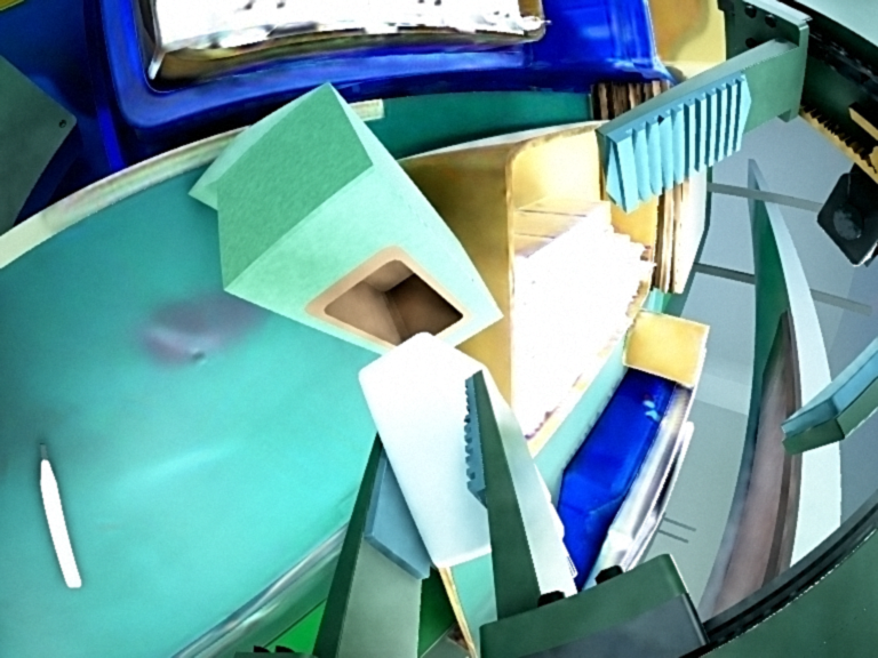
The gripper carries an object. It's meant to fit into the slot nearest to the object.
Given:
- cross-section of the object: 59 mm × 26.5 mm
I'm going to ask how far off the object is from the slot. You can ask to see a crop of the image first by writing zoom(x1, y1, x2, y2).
zoom(260, 220, 550, 510)
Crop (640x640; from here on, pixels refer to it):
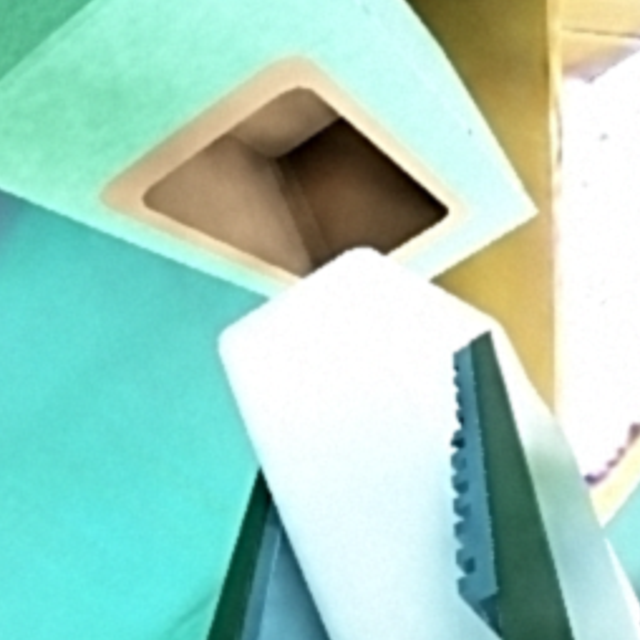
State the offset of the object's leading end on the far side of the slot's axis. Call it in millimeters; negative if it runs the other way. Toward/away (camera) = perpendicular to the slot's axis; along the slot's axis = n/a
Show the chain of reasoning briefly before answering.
Leading end at [373, 323], slot at [317, 207]
Gap along the axis ≈ 21.9 mm
Pushed straight in, it lands at [324, 213]
Its miss has a component of 7.9 px farther from the camera
Scale that way ≈ 2.78 px/mm
Offset = 7.9 / 2.78 = 2.8 mm
Answer: 2.8
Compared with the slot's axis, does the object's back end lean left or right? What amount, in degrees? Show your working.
Leading end at [373, 323]
30 mm back along its center line: [450, 492]
If it were straight, that would be at [452, 492]
The difference has a component of 1.4 px left
At about 6.63 px/mm, that's 1.4 / 6.63 = 0.2 mm
Its back end leans asin(0.2 / 30) = 0° that way
Answer: 0°
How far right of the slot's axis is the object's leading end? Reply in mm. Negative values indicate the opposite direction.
0.6
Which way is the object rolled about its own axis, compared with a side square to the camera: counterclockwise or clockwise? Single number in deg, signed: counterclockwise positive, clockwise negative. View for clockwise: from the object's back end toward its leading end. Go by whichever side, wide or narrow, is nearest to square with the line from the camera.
19
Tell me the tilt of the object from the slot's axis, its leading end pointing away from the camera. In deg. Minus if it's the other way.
1
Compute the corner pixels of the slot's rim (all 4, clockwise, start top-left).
[131, 200], [300, 79], [454, 213], [329, 290]
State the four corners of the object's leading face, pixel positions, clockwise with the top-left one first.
[209, 330], [358, 235], [493, 316], [384, 379]
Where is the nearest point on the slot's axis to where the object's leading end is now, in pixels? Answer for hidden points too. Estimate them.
[367, 319]
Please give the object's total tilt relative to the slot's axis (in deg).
1°
